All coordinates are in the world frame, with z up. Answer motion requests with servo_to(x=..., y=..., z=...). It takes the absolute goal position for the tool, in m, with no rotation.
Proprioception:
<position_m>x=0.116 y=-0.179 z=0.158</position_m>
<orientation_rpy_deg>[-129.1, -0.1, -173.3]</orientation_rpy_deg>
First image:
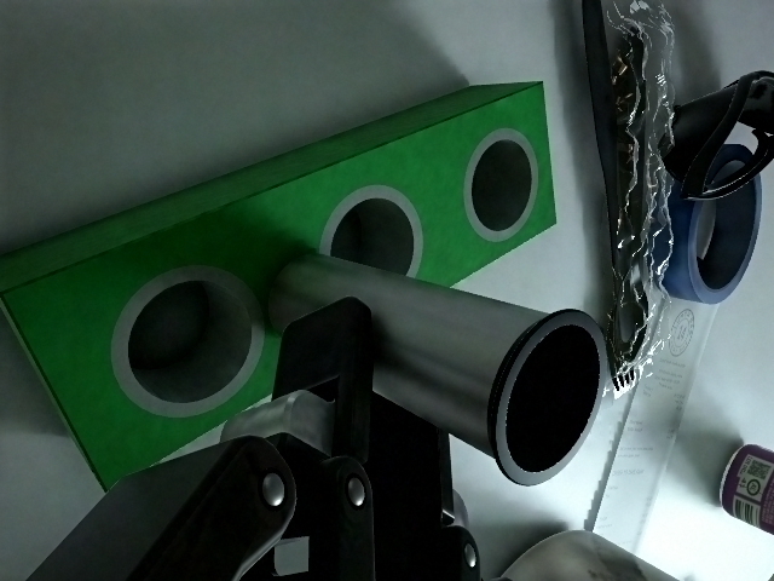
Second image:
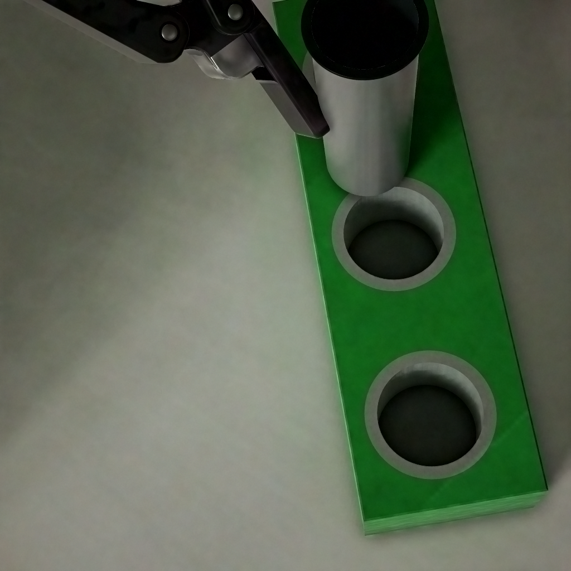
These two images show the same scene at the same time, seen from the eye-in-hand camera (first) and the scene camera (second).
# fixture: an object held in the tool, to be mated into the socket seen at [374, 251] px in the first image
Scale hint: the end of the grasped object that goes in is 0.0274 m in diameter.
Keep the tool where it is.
servo_to(x=0.116, y=-0.179, z=0.158)
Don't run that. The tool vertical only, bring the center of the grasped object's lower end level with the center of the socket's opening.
servo_to(x=0.116, y=-0.179, z=0.156)
